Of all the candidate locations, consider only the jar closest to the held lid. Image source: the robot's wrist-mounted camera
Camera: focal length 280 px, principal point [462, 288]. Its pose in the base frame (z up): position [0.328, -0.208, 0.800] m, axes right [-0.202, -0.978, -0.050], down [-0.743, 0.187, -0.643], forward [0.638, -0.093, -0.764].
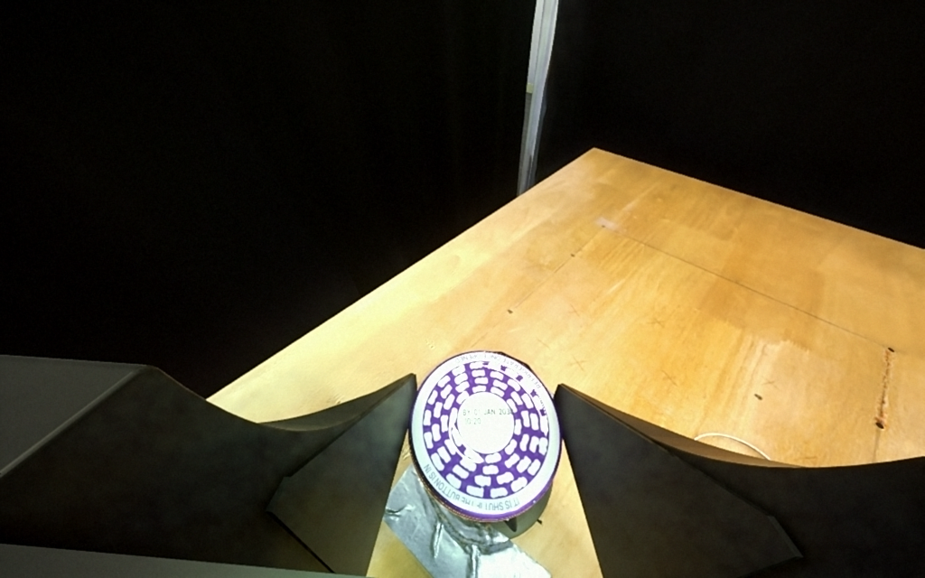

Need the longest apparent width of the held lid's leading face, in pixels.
168

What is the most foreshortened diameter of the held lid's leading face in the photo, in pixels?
149

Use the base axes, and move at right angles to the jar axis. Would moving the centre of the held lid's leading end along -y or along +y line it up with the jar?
-y

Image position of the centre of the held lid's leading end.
[483, 424]

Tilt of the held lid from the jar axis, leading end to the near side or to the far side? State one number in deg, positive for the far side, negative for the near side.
1

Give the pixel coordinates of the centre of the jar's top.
[490, 405]

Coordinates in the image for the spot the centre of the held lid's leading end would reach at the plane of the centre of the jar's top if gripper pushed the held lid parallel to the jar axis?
[483, 429]

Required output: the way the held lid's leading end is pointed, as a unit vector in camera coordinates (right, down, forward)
[-0.06, 0.61, 0.79]

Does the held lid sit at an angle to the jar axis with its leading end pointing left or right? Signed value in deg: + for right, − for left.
-6

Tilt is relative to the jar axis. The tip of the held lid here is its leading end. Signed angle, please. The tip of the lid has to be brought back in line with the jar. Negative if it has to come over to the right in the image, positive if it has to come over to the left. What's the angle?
-6°

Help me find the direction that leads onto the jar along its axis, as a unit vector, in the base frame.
[0.00, 0.00, -1.00]

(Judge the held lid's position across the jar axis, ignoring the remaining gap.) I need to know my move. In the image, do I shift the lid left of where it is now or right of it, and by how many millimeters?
Right of it, 2.6 mm

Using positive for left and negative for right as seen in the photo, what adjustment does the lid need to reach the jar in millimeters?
-2.6 mm

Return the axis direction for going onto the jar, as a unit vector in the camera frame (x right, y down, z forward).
[0.05, 0.64, 0.76]

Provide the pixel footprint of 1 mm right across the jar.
2.0

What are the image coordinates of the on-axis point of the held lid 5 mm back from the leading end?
[485, 422]

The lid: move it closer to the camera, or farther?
Farther

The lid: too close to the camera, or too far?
Too close

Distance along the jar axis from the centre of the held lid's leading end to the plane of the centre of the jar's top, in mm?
7.4 mm
